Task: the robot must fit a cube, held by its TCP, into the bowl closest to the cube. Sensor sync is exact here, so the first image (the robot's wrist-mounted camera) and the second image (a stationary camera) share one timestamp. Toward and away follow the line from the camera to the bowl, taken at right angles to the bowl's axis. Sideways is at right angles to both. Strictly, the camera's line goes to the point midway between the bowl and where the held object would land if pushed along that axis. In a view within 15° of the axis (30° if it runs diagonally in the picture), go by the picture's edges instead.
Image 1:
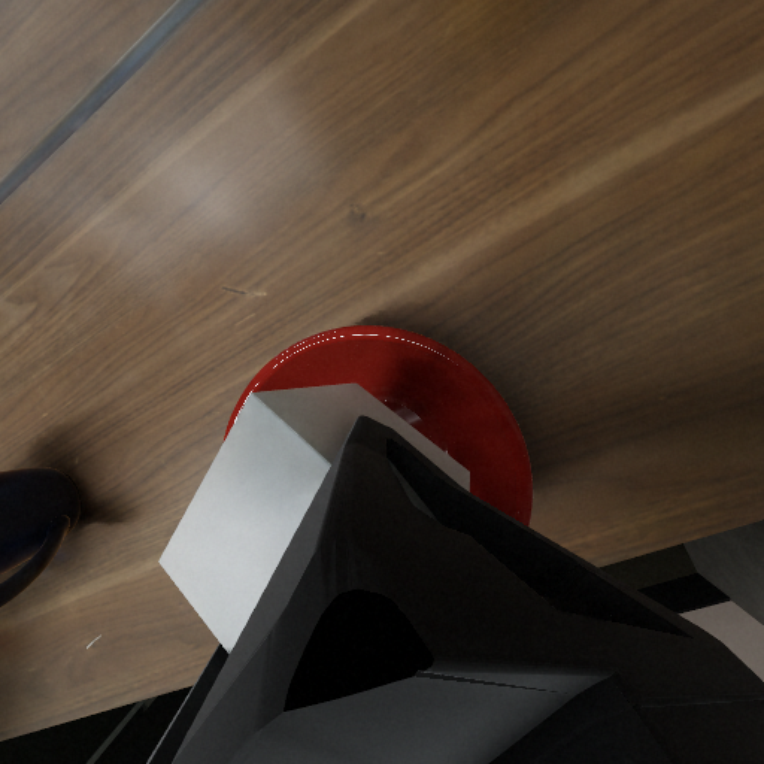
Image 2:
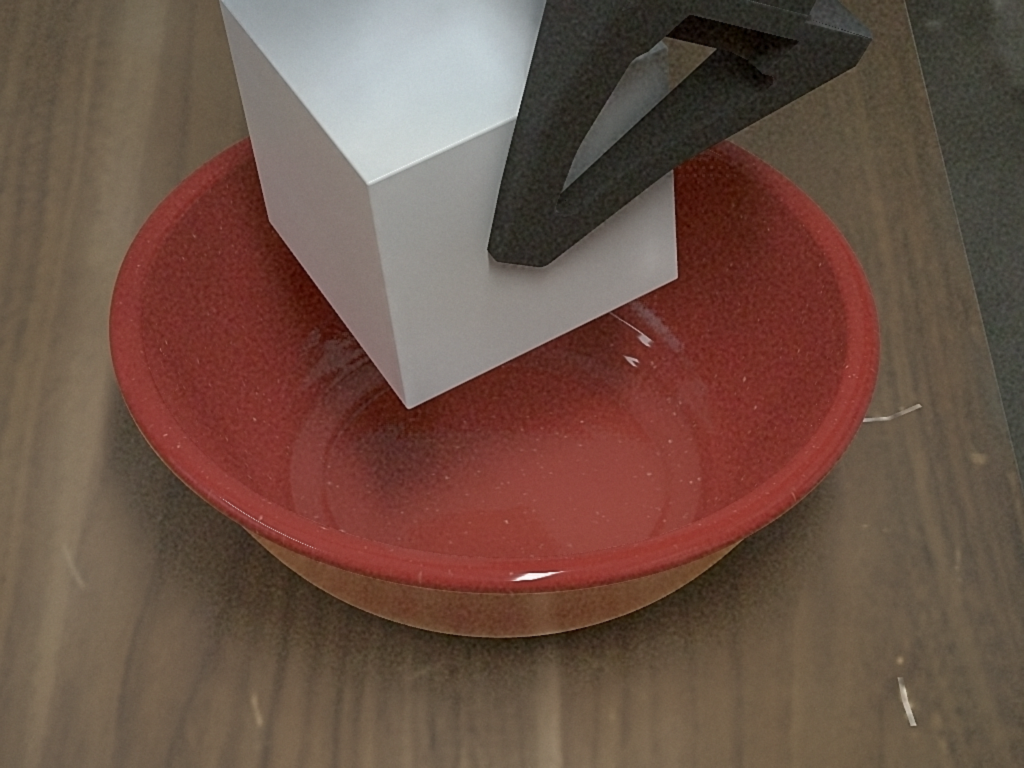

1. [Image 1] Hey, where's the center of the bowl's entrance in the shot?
(362, 488)

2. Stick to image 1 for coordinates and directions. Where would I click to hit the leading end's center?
(371, 476)

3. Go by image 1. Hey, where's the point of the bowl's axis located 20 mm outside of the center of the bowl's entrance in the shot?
(350, 508)

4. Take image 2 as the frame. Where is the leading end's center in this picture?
(469, 249)

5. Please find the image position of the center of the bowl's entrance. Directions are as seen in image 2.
(496, 303)

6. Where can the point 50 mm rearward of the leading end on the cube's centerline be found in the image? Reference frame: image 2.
(445, 77)

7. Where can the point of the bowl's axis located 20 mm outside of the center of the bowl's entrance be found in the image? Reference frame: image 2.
(496, 231)

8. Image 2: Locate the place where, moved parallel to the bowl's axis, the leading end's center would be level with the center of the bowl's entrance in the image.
(469, 274)

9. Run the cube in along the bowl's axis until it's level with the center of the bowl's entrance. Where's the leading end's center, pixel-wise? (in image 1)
(374, 471)

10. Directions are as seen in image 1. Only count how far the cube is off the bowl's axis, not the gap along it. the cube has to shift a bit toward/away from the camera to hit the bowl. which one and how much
away, 11 mm

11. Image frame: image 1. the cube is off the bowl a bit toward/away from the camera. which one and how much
toward, 11 mm

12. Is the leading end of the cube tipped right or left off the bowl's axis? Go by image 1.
right

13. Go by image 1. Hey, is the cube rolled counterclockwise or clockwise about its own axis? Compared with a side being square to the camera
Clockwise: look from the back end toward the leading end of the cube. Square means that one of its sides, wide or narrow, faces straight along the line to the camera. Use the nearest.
counterclockwise
